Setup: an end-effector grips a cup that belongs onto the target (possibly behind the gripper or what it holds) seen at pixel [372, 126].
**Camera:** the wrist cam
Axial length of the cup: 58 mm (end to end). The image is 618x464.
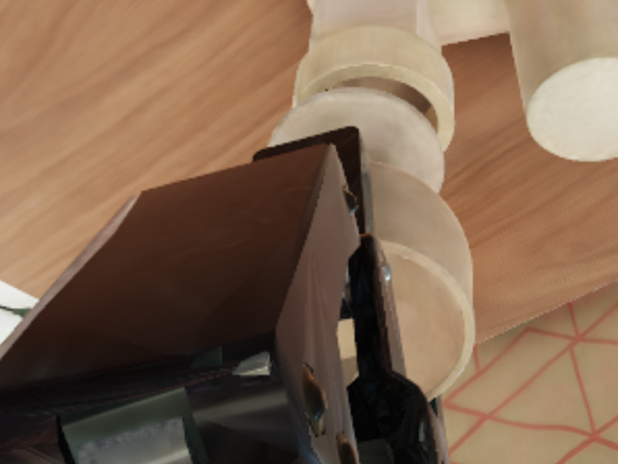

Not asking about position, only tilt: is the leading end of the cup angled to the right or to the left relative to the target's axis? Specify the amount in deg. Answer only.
left, 1°
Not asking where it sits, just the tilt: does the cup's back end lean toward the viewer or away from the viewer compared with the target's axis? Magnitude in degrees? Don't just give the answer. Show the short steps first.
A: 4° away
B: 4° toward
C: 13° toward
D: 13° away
If it were straight, the cup would be seen about 47° from end-on
It's seen about 34° from end-on
Its back end leans 47 - 34 = 13° toward the viewer, so its leading end points away from the viewer
Answer: C
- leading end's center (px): (355, 161)
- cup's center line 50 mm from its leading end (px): (350, 308)
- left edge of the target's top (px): (289, 122)
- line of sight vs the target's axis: 45°
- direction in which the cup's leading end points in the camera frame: [0.00, -0.54, 0.84]
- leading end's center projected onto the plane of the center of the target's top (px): (357, 120)
